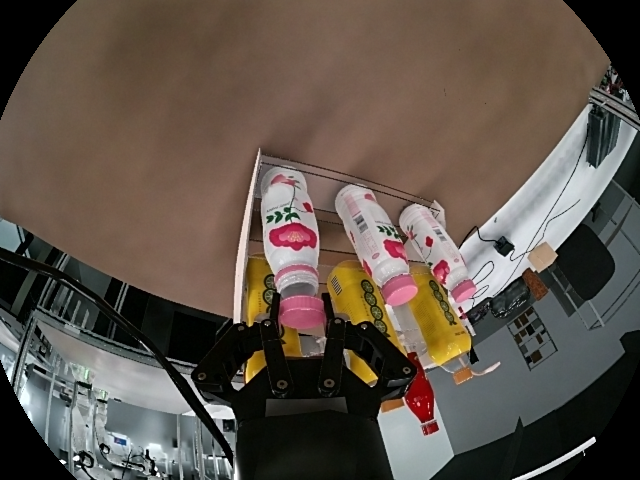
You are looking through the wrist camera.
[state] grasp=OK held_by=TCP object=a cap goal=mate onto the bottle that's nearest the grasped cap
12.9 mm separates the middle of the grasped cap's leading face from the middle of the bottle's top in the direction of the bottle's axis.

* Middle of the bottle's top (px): x=298, y=293
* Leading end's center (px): x=301, y=307
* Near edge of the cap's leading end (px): x=299, y=295
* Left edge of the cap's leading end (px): x=278, y=308
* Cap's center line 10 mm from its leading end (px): x=302, y=317
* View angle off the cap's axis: 61°
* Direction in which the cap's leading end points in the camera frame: [-0.07, -0.70, 0.71]
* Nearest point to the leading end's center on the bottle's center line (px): x=300, y=305
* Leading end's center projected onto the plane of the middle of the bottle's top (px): x=299, y=295
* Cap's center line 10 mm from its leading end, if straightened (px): x=303, y=317
